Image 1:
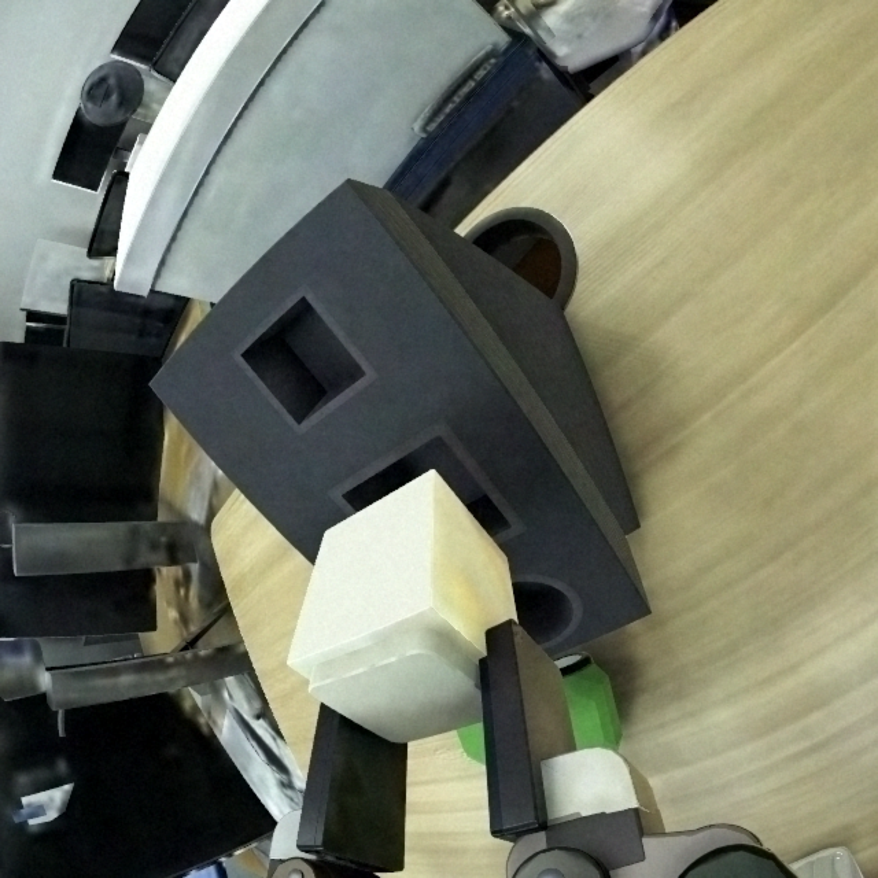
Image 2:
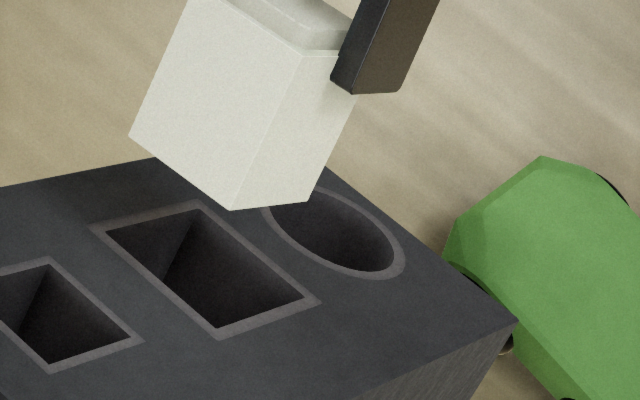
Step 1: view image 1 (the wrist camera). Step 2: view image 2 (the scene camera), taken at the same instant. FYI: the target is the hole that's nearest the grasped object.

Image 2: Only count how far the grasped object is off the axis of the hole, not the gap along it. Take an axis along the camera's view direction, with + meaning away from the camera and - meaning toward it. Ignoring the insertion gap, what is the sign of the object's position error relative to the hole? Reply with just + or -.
-

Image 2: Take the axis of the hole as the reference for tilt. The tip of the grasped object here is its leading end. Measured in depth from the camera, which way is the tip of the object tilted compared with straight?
Toward the camera

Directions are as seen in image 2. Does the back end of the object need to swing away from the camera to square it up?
No

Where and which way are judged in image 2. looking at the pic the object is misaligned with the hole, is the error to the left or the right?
to the left

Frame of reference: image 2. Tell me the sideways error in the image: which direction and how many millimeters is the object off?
Left, 7.6 mm

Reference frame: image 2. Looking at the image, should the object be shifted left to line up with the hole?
No

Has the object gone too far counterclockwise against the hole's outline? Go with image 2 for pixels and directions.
No

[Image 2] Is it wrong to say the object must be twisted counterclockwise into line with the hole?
No

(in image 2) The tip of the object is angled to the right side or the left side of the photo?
It is angled to the right side.
